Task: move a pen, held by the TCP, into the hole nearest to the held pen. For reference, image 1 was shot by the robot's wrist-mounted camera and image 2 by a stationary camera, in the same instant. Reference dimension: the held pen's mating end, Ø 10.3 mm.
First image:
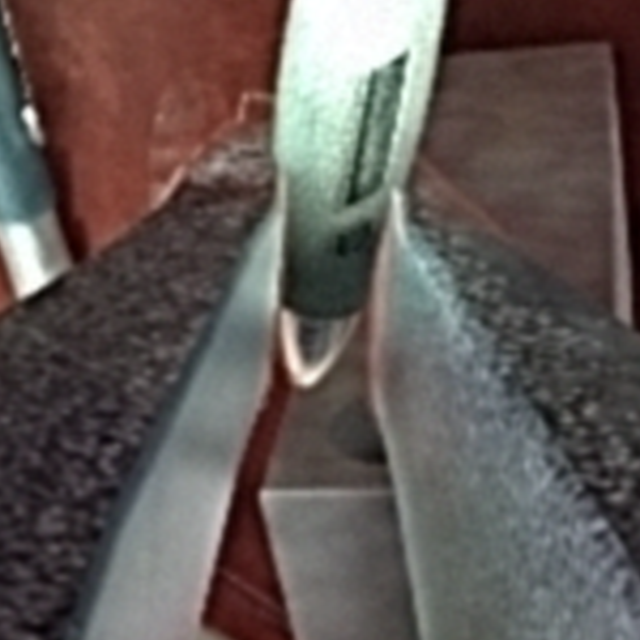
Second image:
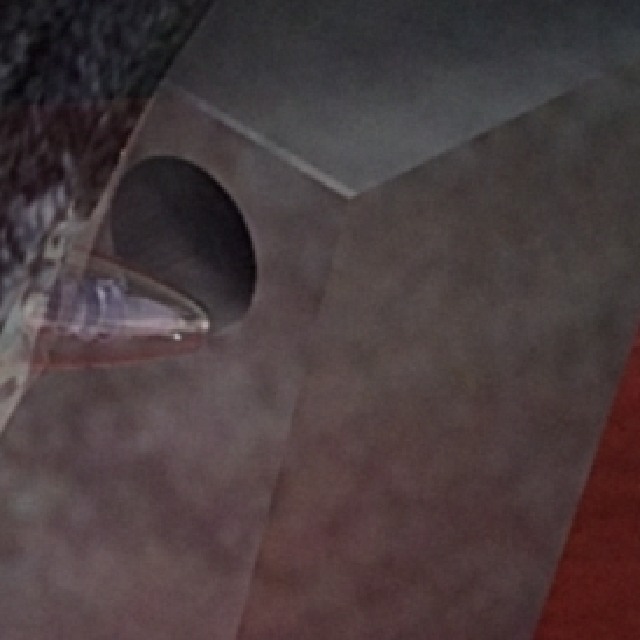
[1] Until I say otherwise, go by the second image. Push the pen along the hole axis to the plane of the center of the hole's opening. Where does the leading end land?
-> (271, 288)
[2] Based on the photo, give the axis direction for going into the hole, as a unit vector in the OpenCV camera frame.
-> [0.76, -0.37, 0.54]
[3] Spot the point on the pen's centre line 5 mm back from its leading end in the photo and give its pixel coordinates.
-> (132, 315)
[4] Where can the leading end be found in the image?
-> (195, 326)
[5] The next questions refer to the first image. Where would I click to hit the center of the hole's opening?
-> (388, 425)
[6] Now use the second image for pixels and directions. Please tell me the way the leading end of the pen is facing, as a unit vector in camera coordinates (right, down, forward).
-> [0.84, 0.10, 0.53]
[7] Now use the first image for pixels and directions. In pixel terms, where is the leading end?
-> (302, 377)
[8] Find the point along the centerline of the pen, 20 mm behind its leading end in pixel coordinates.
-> (323, 255)
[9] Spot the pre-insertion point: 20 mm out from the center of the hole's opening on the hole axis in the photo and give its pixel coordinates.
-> (358, 253)
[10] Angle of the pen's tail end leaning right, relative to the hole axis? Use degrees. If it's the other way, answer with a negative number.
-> 12
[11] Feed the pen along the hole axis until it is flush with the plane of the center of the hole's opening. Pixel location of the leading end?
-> (314, 434)
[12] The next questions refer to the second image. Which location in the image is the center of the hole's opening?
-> (181, 247)
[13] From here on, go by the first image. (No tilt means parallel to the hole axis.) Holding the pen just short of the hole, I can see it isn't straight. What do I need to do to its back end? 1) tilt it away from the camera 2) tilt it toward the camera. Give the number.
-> 1
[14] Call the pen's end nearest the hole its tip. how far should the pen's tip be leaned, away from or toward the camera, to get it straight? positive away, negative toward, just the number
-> -25°
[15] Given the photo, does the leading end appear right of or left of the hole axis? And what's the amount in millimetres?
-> 7.2 mm left
